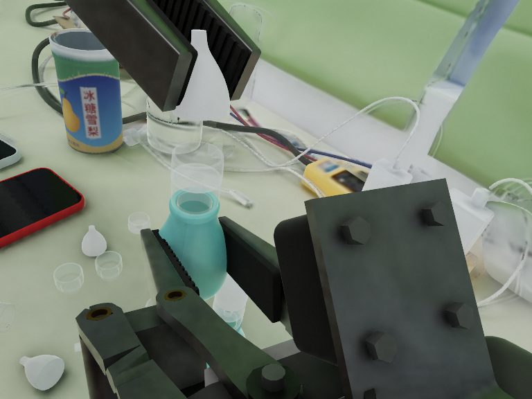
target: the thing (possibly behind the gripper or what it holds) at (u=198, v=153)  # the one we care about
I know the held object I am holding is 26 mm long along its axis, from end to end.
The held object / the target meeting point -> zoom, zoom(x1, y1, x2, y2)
zoom(100, 30, 310, 240)
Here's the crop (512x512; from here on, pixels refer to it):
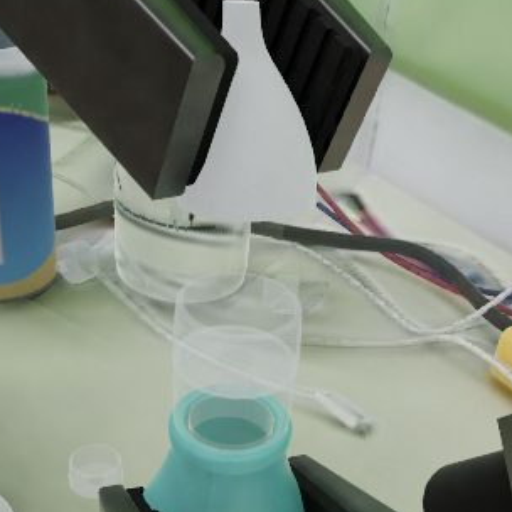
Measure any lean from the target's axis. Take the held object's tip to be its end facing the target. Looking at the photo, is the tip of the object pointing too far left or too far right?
It's pointing too far right.
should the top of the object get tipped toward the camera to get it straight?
yes
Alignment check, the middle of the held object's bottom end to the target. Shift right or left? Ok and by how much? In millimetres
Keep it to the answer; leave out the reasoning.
0.3 mm right
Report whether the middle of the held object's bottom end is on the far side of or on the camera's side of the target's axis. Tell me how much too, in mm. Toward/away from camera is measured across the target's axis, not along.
0.3 mm to the far side
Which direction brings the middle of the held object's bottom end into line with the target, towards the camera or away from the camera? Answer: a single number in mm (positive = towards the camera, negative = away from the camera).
0.3
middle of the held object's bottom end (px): [246, 201]
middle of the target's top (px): [239, 302]
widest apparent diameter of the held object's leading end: 140 px
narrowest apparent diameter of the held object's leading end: 41 px
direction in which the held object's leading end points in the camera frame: [-0.06, 0.87, 0.49]
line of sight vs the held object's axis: 73 degrees
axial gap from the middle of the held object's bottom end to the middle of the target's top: 16.9 mm
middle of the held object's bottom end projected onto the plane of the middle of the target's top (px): [238, 301]
